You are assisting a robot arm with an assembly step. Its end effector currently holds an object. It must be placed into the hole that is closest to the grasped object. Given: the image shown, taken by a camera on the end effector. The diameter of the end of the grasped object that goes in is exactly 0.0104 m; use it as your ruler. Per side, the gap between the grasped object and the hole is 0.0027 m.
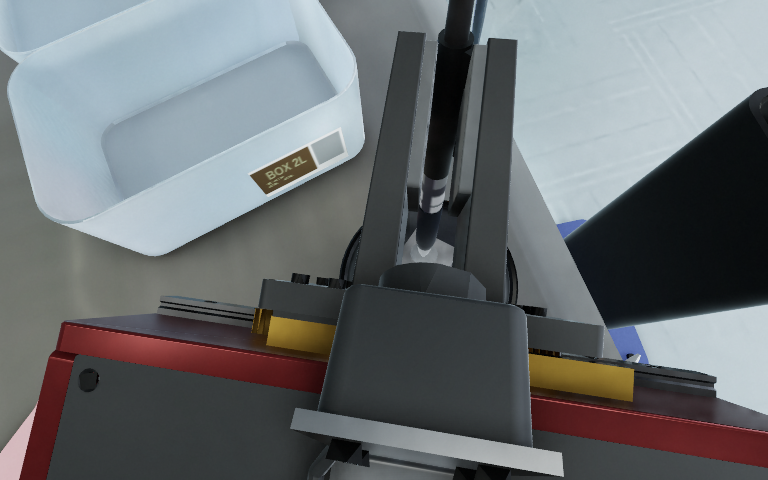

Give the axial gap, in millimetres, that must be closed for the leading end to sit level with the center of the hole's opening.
8 mm
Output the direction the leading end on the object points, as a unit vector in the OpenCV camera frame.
[0.03, 0.46, 0.89]
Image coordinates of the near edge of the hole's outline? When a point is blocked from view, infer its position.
x=422, y=265
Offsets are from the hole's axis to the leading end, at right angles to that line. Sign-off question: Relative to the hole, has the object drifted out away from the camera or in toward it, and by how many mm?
In toward the camera, 6 mm
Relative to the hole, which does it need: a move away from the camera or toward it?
away
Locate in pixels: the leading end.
x=423, y=254
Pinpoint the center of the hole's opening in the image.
x=424, y=253
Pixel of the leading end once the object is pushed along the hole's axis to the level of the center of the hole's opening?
x=422, y=262
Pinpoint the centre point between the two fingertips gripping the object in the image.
x=450, y=73
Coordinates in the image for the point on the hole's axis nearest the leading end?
x=425, y=246
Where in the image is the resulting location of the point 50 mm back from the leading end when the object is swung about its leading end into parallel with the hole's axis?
x=431, y=194
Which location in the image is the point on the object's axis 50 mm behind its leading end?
x=430, y=206
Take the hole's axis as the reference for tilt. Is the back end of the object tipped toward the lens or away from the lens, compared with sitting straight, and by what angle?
Toward the lens, 7°
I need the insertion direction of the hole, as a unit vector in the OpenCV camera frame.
[0.01, 0.57, 0.82]
